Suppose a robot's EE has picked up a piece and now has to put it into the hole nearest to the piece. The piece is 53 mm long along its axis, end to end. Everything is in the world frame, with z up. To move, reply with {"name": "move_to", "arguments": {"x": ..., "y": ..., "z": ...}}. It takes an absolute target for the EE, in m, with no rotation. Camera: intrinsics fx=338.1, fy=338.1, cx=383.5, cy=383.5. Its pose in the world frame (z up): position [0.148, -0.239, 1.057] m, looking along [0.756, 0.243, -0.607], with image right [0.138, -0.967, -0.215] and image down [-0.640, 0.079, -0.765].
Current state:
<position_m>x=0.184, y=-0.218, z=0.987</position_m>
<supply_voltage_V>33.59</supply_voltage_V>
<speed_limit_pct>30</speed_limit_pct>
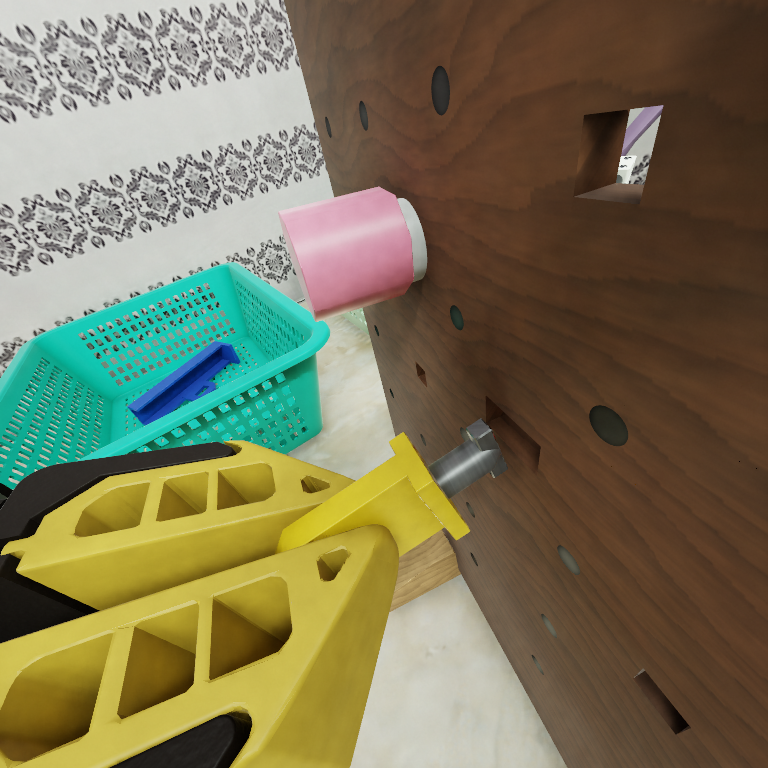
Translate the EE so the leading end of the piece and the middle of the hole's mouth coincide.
{"name": "move_to", "arguments": {"x": 0.187, "y": -0.221, "z": 0.987}}
